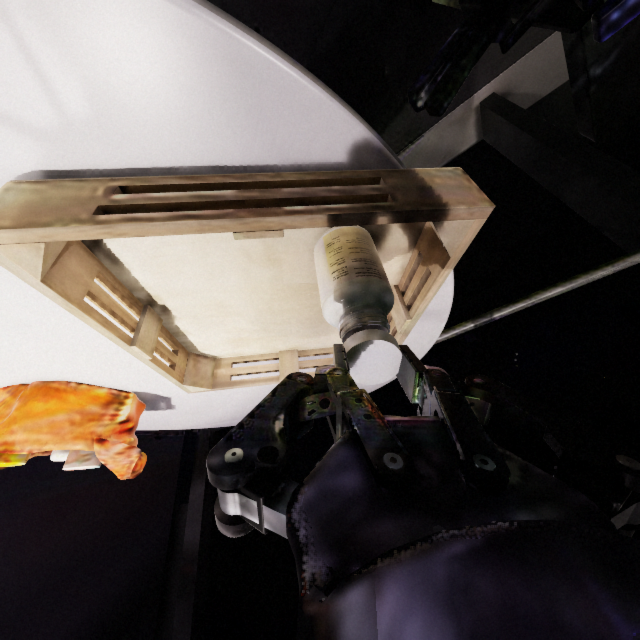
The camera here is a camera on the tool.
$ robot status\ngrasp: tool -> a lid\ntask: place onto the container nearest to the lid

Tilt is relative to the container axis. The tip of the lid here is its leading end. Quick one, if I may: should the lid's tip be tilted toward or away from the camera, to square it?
Toward
